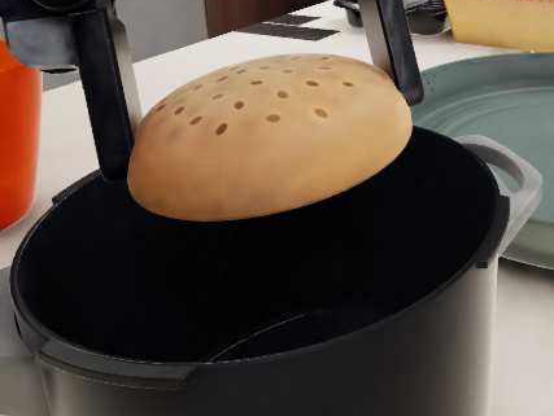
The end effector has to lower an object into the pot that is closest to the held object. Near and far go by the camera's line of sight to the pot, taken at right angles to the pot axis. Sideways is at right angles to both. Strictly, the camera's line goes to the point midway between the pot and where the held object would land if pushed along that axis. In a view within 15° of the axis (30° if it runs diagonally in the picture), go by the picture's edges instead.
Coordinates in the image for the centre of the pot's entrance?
(286, 199)

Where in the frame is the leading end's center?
(281, 148)

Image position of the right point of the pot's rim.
(483, 169)

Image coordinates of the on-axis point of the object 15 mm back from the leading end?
(272, 93)

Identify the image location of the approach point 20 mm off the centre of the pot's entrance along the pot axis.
(281, 128)

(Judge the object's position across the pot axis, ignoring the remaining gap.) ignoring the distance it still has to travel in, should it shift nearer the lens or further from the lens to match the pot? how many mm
further from the lens, 1 mm

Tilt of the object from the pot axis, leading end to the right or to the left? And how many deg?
5° right

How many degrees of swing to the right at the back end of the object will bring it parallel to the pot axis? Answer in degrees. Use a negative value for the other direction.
5
